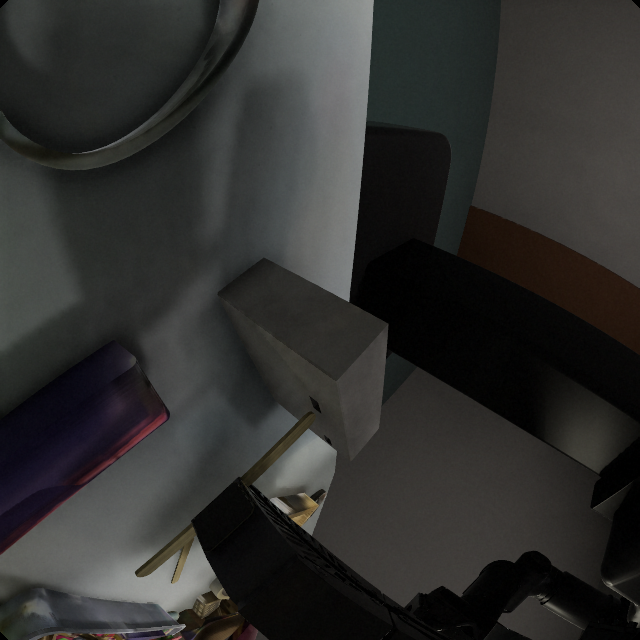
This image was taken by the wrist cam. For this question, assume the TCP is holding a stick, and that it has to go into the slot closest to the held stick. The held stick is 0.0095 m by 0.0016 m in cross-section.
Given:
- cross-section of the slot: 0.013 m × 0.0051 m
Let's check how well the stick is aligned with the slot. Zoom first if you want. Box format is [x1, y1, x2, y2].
[240, 380, 360, 500]
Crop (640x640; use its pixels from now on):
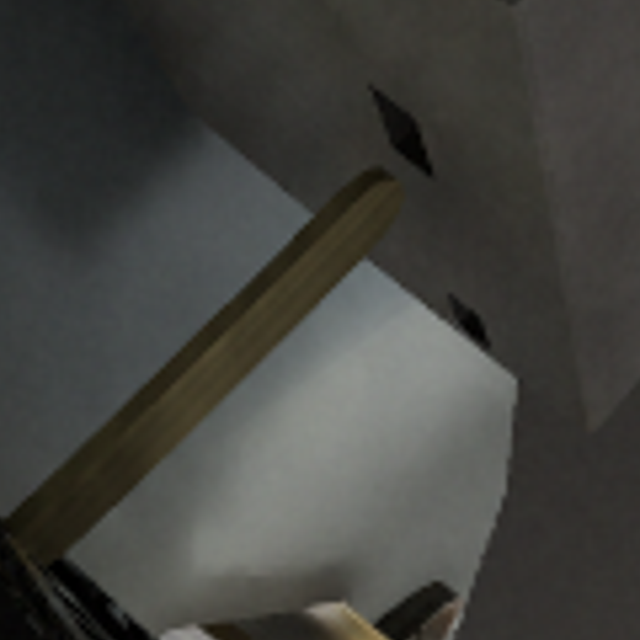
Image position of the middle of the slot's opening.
[403, 134]
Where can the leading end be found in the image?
[395, 180]
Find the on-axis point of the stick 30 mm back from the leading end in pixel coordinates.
[128, 448]
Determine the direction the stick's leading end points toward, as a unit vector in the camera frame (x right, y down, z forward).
[0.67, -0.62, 0.41]
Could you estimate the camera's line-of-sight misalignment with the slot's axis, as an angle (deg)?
77°
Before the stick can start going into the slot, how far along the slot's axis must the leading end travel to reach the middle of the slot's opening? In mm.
4.4 mm
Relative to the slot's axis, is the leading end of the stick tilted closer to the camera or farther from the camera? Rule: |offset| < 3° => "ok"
ok
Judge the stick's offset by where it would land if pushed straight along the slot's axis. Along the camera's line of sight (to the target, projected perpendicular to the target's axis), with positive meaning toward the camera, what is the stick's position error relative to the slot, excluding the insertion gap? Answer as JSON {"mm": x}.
{"mm": 5.3}
